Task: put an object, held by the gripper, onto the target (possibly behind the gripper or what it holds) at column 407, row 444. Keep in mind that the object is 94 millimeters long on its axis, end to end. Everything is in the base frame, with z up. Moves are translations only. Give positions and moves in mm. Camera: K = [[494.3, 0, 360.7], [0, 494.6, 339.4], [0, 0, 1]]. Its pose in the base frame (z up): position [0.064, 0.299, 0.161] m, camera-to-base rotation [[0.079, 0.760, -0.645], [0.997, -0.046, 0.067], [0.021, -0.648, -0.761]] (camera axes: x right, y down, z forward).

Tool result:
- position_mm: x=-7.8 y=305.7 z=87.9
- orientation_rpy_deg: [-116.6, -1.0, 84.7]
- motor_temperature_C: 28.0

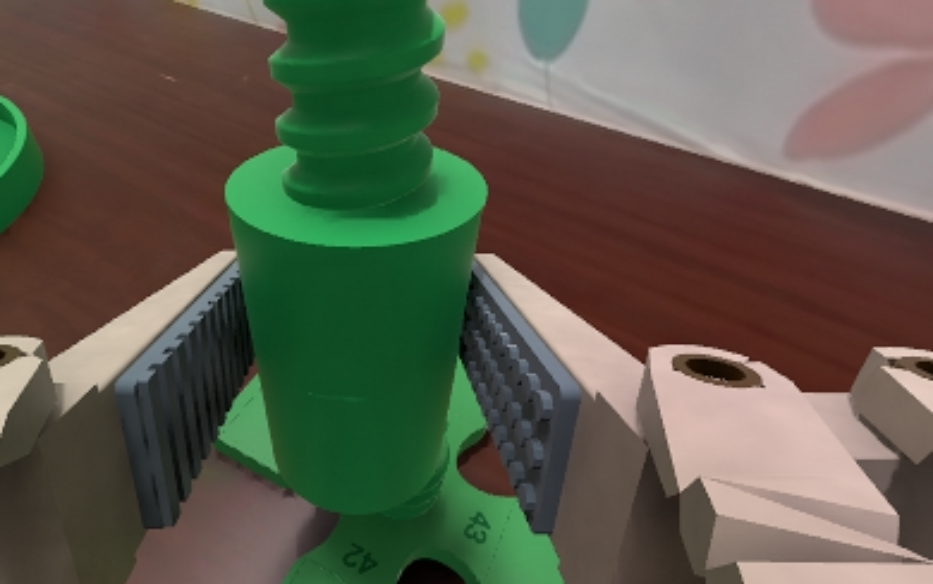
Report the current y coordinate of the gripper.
305.7 mm
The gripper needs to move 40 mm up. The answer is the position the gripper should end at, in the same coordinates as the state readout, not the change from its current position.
x=-7.8 y=305.7 z=127.9
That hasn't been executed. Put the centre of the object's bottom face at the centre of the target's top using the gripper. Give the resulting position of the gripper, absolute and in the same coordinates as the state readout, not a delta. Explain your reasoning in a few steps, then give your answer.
Now at x=-7.8 y=305.7 z=87.9
Move by x=-3.5 y=14.5 z=-11.5
x: -7.8 - 3.5 = -11.3
y: 305.7 + 14.5 = 320.2
z: 87.9 - 11.5 = 76.4
Final answer: x=-11.3 y=320.2 z=76.4
